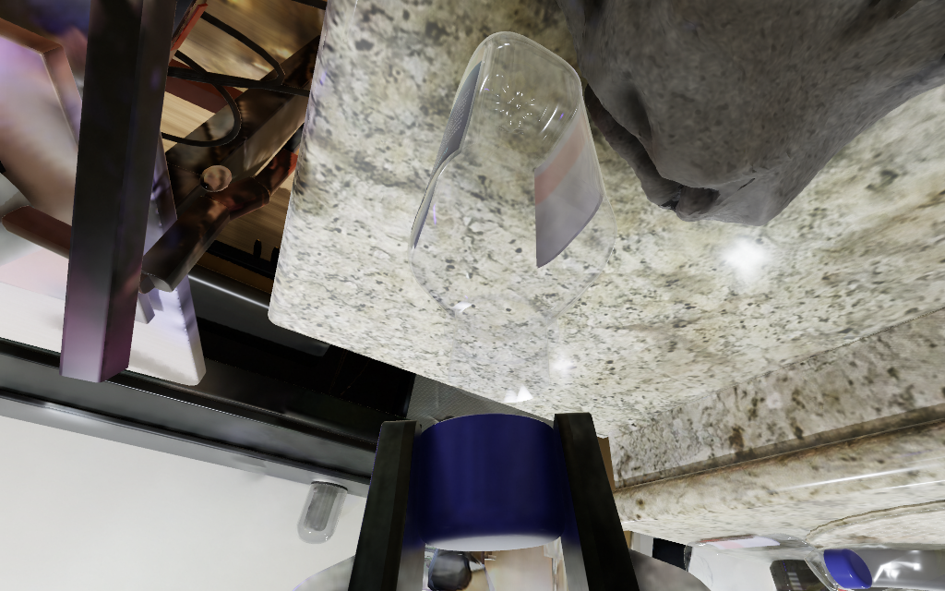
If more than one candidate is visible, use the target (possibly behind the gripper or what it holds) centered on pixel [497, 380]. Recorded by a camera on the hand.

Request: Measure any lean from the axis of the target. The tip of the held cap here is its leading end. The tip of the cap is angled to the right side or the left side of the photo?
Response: It is angled to the left side.
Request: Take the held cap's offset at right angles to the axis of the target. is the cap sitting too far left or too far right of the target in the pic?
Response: too far left
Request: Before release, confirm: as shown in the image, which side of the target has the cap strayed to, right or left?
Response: Left
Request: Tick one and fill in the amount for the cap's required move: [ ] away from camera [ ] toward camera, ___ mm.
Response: Toward camera, 2.6 mm
